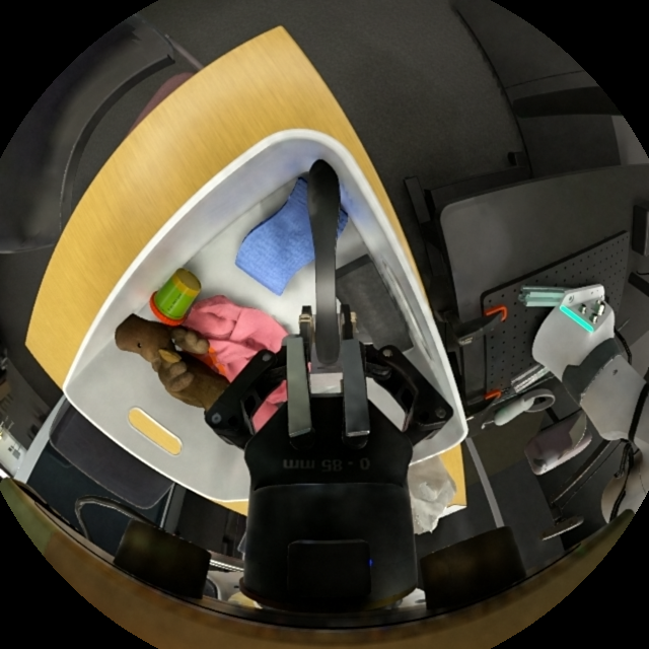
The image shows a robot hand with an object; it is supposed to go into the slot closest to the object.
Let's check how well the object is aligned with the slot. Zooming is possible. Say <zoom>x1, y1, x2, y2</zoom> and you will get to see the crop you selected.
<zoom>270, 290, 380, 400</zoom>
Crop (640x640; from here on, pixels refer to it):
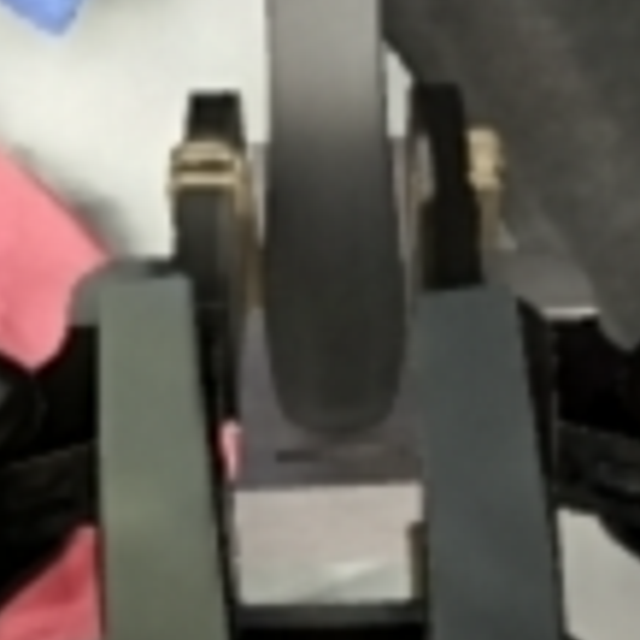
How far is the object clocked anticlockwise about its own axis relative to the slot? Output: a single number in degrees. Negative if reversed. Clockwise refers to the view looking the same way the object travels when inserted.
-1
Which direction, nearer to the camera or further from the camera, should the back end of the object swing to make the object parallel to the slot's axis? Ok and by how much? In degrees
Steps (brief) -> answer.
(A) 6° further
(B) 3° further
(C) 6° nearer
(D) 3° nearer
Leading end at [337, 429]
50 mm back along its center line: [331, 173]
If it were straight, that would be at [323, 150]
The difference has a component of 21.6 px nearer to the camera
At about 3.87 px/mm, that's 21.6 / 3.87 = 5.6 mm
Its back end leans asin(5.6 / 50) = 6° that way, so its leading end points further from the camera
So: A
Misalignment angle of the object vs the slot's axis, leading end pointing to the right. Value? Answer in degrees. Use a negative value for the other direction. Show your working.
Leading end at [337, 429]
50 mm back along its center line: [331, 173]
If it were straight, that would be at [323, 150]
The difference has a component of 7.3 px to the right
At about 7.43 px/mm, that's 7.3 / 7.43 = 1.0 mm
Its back end leans asin(1.0 / 50) = 1° that way, so its leading end points to the left
So: -1
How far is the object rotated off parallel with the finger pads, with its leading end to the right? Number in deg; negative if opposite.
0
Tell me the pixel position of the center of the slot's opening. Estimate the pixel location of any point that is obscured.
[341, 453]
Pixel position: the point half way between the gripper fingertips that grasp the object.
[331, 146]
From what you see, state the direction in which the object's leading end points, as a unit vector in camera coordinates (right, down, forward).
[0.03, 0.78, 0.63]
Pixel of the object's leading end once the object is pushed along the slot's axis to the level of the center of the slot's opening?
[338, 439]
